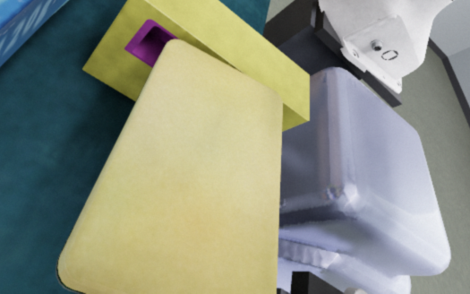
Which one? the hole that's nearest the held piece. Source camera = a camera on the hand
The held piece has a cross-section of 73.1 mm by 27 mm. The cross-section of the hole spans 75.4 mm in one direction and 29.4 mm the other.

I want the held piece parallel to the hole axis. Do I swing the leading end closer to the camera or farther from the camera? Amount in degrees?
3° closer
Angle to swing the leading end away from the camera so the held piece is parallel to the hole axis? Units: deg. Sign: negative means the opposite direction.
-3
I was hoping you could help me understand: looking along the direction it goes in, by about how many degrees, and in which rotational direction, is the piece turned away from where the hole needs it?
10° counterclockwise
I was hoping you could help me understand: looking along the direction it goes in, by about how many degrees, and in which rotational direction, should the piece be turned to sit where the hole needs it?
10° clockwise
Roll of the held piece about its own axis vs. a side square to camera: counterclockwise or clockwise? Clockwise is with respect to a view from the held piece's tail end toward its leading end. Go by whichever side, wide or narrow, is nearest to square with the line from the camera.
Clockwise
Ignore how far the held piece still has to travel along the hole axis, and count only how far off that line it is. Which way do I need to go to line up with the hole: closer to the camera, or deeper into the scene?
Deeper into the scene.
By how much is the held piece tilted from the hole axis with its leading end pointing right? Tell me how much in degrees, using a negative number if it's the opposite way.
-1
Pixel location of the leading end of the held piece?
(219, 78)
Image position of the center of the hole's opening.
(195, 75)
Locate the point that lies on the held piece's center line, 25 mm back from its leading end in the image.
(210, 111)
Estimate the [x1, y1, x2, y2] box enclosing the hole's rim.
[131, 24, 257, 115]
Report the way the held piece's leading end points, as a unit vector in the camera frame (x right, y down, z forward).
[0.20, -0.69, 0.70]
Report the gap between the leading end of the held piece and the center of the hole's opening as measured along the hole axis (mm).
2
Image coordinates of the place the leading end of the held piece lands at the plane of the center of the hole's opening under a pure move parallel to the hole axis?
(220, 75)
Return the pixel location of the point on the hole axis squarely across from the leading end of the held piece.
(194, 78)
